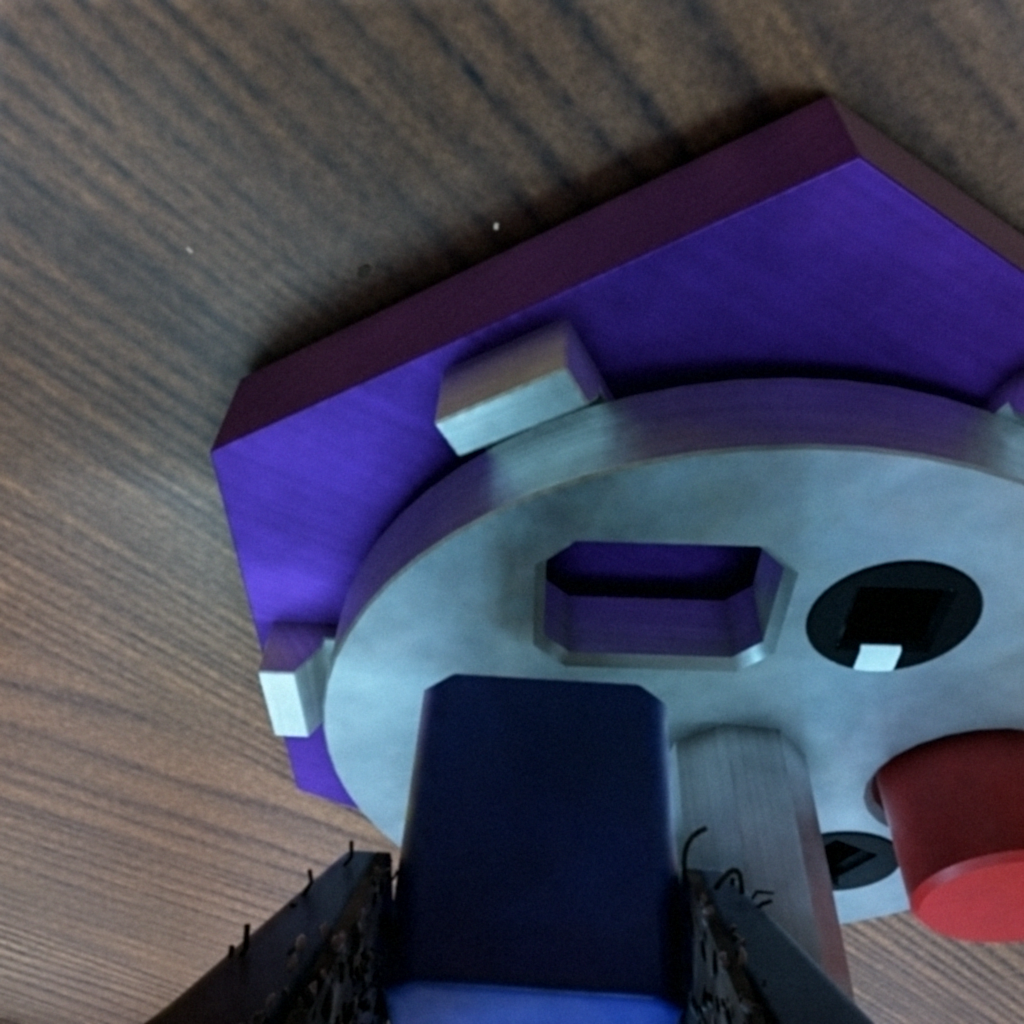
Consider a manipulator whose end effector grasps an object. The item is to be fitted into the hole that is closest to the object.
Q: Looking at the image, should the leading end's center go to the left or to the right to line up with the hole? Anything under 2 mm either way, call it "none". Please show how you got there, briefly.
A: Leading end at (542, 723), hole at (659, 610)
Gap along the axis ≈ 13.2 mm
Pushed straight in, it lands at (544, 631)
Its miss has a component of 115.0 px to the left
Scale that way ≈ 8.33 px/mm
Offset = 115.0 / 8.33 = 13.8 mm
Final answer: Right

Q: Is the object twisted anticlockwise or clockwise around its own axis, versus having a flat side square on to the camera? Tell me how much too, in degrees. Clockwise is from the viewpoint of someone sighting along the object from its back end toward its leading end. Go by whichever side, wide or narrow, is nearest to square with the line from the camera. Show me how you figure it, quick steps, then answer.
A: Across its leading end, its midline runs from (427, 716) to (658, 730)
Square to the camera, that would run from (427, 717) to (658, 728)
So it's rolled about 1° clockwise
Final answer: 1° clockwise

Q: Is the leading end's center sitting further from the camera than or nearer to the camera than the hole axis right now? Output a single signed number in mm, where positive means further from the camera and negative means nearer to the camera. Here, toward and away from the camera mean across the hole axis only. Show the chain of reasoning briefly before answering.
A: Leading end at (542, 723), hole at (659, 610)
Gap along the axis ≈ 13.2 mm
Pushed straight in, it lands at (544, 631)
Its miss has a component of 18.9 px further from the camera
Scale that way ≈ 5.35 px/mm
Offset = 18.9 / 5.35 = 3.5 mm
Final answer: 3.5

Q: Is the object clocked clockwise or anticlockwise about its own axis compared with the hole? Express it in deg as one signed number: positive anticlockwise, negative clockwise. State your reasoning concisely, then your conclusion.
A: Across its leading end, its midline runs from (427, 716) to (658, 730)
Matched to the hole, that would run from (427, 717) to (658, 728)
So it's rolled about 1° clockwise
Final answer: -1

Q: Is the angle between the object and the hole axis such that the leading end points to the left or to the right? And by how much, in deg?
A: 1° right

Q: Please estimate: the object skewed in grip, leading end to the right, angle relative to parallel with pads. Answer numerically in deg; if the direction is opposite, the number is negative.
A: 0

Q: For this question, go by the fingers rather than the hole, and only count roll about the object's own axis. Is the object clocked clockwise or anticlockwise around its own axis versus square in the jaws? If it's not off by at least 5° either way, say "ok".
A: ok
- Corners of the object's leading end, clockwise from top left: (424, 665), (669, 680), (648, 774), (430, 761)
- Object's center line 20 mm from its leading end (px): (535, 898)
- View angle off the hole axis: 50°
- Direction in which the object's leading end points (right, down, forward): [0.06, -0.70, 0.71]
